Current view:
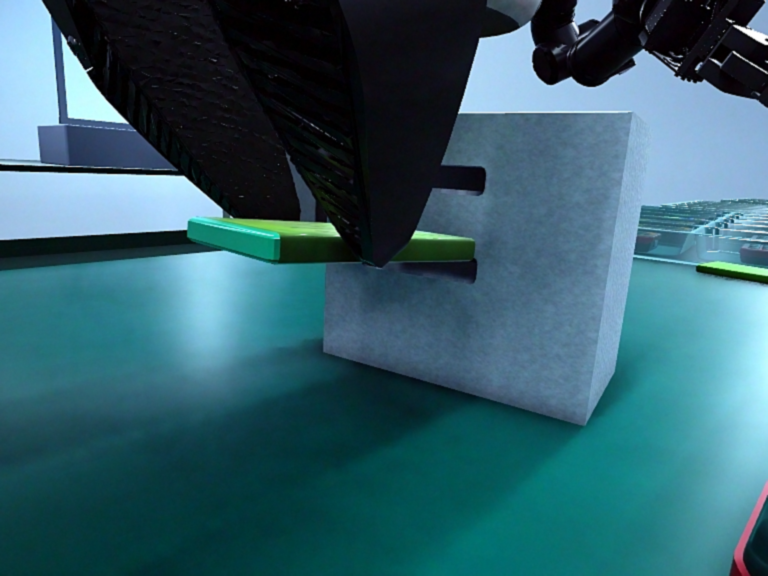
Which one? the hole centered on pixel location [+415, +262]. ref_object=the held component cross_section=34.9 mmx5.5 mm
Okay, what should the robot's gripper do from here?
Swing the held component's rear end 9 degrees toward the bottom of the picture and 14 degrees nearer to the camera, pivoting on its leading end. Move the held component 5 mm toward the bottom of the picture and 8 mm further from the camera. Then push it straight in.

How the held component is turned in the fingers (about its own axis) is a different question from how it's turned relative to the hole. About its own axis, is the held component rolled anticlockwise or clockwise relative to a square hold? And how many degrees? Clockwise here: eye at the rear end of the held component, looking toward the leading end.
1 degree anticlockwise

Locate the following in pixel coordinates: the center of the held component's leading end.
x=423, y=241

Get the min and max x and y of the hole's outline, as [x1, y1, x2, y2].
[360, 241, 478, 285]

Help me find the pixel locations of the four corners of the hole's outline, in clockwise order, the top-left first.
x=361, y=241, x=478, y=257, x=475, y=285, x=360, y=265

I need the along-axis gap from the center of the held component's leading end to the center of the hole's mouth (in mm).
7

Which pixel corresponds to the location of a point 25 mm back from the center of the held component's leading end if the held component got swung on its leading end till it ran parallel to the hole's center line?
x=371, y=251

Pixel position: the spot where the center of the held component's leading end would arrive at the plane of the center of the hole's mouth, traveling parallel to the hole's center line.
x=435, y=239
